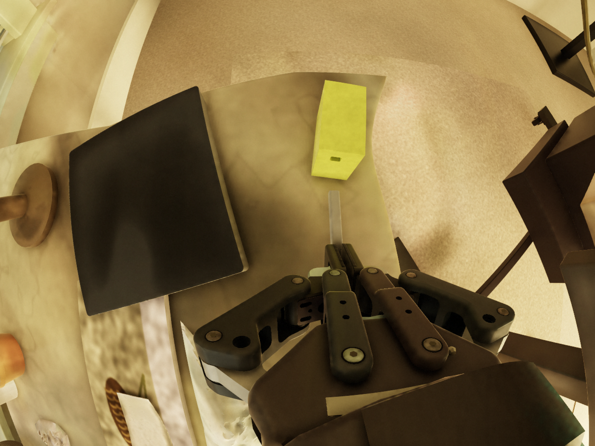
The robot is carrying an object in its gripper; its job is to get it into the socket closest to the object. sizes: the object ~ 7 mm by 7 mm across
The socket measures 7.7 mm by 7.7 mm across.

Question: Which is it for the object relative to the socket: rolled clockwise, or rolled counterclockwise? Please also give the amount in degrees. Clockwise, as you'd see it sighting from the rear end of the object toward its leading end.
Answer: Can't tell exactly from this view: probably between 29° clockwise and 18° counterclockwise. A closer look or another angle would help.
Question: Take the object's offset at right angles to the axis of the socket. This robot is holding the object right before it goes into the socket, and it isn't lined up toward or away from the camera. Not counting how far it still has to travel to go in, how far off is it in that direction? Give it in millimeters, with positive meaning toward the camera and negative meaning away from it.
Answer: -4.5 mm
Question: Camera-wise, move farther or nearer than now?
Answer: Nearer
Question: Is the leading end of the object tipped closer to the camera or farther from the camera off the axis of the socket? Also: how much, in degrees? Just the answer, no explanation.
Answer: Farther, 9°
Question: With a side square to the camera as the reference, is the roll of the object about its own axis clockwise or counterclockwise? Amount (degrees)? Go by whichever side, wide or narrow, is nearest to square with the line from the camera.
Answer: Unclear from this view: somewhere between 38° clockwise and 8° counterclockwise. A closer look or another angle would help.
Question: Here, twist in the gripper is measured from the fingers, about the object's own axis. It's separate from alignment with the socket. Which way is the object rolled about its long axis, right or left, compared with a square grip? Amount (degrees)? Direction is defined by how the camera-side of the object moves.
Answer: Can't tell exactly from this view: probably between 4° left and 42° right. A closer look or another angle would help.
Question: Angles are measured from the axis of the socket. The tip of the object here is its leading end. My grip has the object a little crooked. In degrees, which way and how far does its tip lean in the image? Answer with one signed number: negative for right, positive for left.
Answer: 8°
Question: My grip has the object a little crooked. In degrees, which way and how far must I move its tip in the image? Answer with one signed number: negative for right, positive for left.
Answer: -8°
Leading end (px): (333, 192)
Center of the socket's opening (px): (335, 159)
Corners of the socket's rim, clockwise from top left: (331, 156), (342, 157), (339, 161), (329, 160)
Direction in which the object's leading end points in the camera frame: [-0.01, -0.95, 0.30]
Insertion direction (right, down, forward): [0.11, -0.98, 0.13]
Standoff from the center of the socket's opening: 23.1 mm
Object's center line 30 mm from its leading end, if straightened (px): (329, 235)
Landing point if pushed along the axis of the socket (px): (336, 161)
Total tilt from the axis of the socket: 12°
